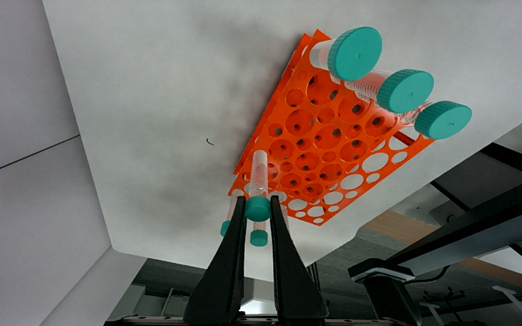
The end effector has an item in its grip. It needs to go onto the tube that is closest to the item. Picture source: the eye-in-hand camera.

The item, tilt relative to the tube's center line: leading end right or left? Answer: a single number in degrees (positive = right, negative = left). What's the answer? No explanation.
0

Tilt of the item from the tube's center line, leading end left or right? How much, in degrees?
0°

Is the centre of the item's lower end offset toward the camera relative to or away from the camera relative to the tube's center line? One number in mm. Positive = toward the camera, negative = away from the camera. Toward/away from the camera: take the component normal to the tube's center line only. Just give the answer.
-5.6

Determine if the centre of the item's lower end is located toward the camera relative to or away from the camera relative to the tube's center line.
Away
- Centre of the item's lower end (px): (258,204)
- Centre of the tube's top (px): (258,194)
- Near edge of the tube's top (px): (258,187)
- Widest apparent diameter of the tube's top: 19 px
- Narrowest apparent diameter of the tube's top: 13 px
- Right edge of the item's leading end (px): (270,204)
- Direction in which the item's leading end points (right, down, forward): [0.03, -0.59, 0.81]
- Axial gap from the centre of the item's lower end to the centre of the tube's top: 5.6 mm
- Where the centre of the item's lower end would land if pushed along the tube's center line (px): (258,199)
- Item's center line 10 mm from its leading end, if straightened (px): (257,214)
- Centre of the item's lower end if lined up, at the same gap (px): (258,199)
